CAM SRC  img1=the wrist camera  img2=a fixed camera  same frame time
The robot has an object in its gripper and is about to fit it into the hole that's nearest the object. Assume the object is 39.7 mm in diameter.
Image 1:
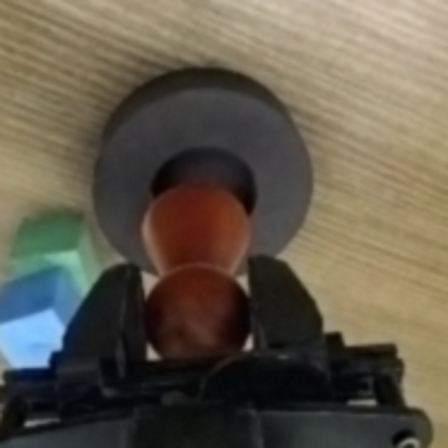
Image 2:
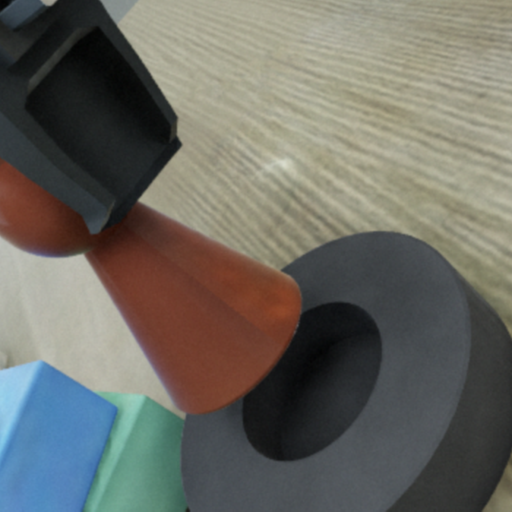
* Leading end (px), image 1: x=196, y=231
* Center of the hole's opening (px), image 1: x=203, y=196
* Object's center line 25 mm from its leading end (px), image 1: x=196, y=264
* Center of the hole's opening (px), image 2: x=308, y=377
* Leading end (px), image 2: x=236, y=343
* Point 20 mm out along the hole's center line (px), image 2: x=254, y=335
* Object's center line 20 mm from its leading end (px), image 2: x=178, y=290
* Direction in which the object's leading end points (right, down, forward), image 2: [0.63, 0.66, 0.42]
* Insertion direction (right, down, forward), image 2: [0.64, 0.58, 0.50]
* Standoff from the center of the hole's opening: 21 mm
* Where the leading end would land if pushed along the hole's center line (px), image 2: x=292, y=385
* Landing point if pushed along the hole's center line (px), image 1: x=192, y=203
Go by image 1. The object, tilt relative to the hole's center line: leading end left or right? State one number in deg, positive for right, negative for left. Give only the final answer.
3
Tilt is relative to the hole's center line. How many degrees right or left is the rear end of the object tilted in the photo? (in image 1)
3° left.
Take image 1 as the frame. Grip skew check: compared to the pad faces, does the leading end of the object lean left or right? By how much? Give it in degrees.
0°
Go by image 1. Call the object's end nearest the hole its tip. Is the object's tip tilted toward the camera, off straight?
No.
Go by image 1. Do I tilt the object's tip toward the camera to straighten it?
Yes.
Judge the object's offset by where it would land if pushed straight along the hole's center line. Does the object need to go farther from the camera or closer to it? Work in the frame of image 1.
Closer to the camera, by 2 mm.
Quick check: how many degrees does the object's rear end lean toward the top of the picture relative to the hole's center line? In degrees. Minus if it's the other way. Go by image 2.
5
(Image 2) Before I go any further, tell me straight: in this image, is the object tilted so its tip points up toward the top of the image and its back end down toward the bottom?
No
